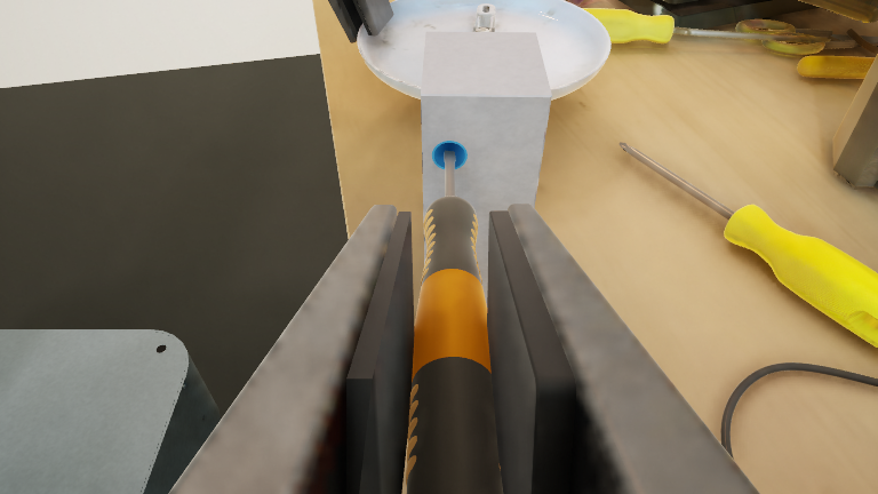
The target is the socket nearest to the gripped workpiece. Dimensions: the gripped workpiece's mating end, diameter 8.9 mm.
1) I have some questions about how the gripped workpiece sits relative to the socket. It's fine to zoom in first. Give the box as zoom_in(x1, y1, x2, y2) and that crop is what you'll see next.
zoom_in(390, 110, 510, 230)
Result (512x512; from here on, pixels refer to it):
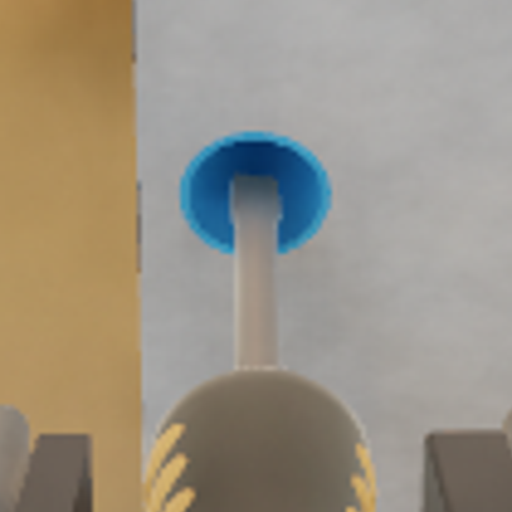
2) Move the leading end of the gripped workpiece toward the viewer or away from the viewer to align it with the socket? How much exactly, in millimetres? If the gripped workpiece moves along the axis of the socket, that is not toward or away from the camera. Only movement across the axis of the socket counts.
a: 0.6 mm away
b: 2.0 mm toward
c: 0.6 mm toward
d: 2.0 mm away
d
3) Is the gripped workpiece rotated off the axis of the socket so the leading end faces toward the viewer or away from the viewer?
Away
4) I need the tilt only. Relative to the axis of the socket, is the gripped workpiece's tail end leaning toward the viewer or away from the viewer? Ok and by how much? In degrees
11° toward
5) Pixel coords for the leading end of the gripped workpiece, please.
(255, 180)
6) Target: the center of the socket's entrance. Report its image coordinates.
(255, 196)
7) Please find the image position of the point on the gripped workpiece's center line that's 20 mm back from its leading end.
(257, 300)
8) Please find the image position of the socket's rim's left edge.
(188, 195)
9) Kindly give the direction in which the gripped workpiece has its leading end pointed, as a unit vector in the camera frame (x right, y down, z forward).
[0.01, -0.53, 0.85]
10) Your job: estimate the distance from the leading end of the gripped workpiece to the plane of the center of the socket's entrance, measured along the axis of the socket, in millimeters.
0.8
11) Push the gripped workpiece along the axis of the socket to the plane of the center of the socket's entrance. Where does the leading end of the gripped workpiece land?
(255, 173)
